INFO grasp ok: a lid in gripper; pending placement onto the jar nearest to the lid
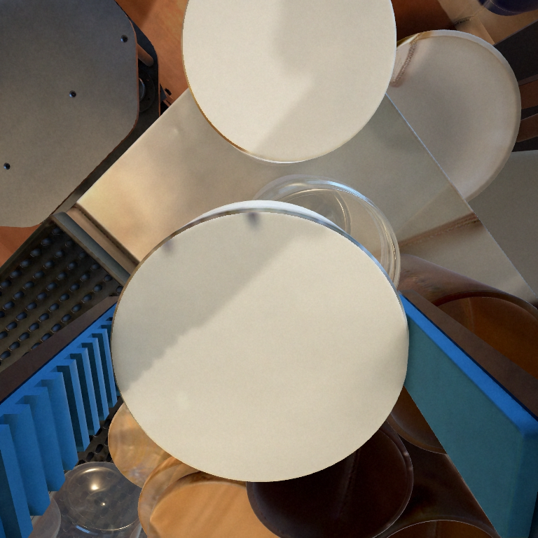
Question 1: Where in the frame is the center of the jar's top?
(318, 271)
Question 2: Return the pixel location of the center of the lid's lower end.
(261, 321)
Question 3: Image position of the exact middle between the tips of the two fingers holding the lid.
(261, 327)
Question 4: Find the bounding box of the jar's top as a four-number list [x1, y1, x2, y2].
[235, 187, 401, 347]
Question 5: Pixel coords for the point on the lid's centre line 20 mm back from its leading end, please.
(260, 359)
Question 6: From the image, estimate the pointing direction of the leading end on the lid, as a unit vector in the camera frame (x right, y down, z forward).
[0.00, -0.25, 0.97]
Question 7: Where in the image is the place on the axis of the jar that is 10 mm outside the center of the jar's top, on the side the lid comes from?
(322, 280)
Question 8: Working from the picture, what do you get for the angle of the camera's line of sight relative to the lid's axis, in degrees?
22.7 deg
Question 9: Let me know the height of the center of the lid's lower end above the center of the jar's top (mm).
31.4 mm
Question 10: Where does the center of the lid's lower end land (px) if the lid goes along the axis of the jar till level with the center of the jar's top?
(262, 284)
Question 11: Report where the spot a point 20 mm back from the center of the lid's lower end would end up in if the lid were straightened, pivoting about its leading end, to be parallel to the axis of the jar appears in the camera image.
(260, 359)
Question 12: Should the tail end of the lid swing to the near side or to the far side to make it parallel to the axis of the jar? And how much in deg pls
Far side, 0.1 deg
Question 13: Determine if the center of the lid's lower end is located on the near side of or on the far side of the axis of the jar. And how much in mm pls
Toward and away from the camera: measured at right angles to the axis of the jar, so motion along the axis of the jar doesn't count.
Far side, 0.3 mm
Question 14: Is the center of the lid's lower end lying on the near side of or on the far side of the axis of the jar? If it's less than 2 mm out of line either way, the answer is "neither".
neither
